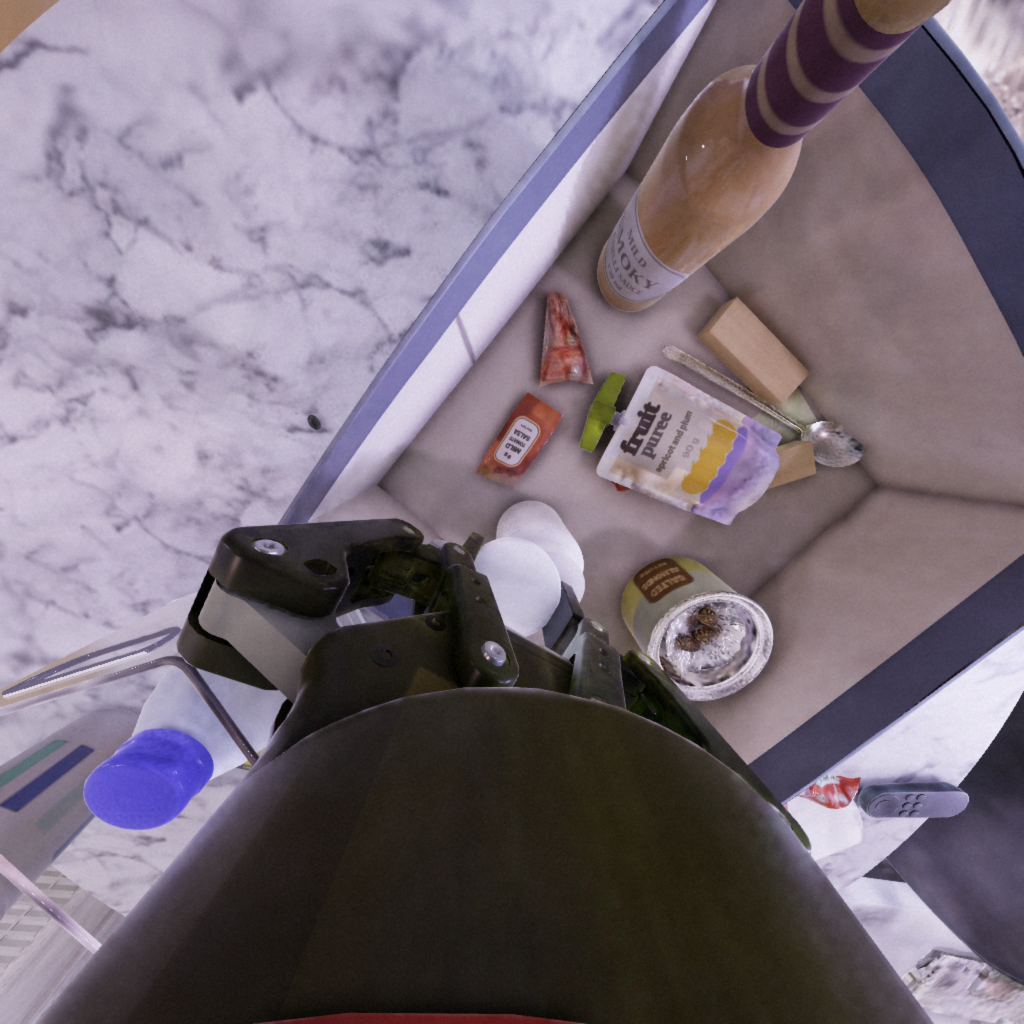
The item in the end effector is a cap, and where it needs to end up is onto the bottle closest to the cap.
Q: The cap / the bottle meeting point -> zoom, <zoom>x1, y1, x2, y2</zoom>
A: <zoom>380, 460, 600, 680</zoom>
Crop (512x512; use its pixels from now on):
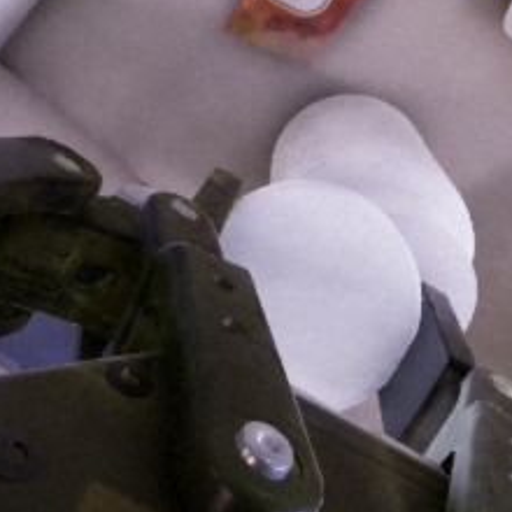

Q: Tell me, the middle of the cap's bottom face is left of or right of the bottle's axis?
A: left

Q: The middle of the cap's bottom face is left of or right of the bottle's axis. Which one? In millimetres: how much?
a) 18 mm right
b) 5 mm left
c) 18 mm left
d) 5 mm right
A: c

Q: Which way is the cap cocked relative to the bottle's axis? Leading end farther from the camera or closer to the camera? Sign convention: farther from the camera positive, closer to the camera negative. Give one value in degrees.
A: +11

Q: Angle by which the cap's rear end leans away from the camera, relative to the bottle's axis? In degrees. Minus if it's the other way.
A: -11

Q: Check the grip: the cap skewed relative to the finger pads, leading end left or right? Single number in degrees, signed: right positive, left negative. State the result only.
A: 0

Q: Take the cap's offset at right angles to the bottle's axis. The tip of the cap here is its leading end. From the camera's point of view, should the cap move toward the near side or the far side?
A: Toward the far side.

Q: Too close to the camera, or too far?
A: Too close.

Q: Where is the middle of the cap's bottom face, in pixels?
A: (303, 287)

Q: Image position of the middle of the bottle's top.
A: (386, 297)

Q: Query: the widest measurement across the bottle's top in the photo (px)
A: 182 px

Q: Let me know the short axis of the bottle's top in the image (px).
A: 161 px

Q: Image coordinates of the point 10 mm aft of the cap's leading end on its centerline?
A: (304, 302)

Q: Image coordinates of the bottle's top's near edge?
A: (372, 214)

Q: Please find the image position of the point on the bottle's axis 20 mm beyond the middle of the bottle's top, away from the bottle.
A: (401, 347)

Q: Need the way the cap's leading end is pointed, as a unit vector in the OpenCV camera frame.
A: [-0.03, -0.08, 1.00]

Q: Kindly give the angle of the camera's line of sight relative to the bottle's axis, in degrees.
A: 30°

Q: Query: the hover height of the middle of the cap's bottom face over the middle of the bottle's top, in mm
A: 7 mm

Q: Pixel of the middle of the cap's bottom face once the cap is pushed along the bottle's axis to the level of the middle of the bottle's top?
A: (302, 273)

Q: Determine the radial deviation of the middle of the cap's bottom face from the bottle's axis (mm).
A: 20 mm
